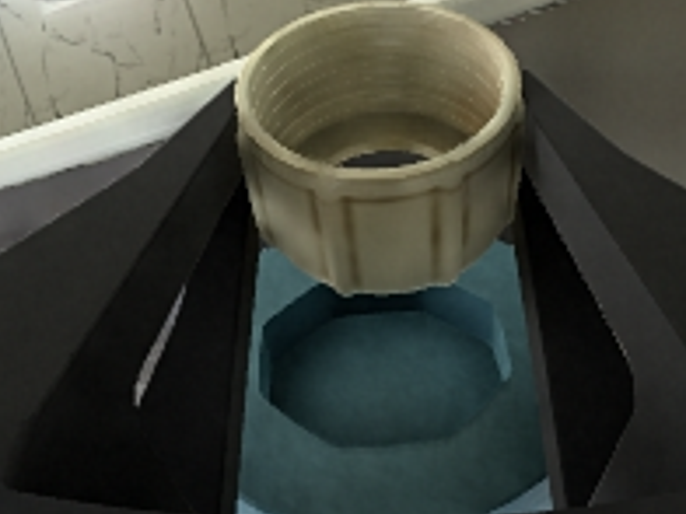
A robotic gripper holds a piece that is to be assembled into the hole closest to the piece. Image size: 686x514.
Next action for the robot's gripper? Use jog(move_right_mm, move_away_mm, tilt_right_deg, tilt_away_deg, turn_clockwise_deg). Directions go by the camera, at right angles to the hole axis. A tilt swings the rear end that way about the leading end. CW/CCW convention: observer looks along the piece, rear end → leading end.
jog(-2.4, -4.1, 1, 11, 0)
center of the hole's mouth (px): (382, 350)
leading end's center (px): (386, 204)
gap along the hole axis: 28 mm
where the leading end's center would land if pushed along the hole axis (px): (395, 332)
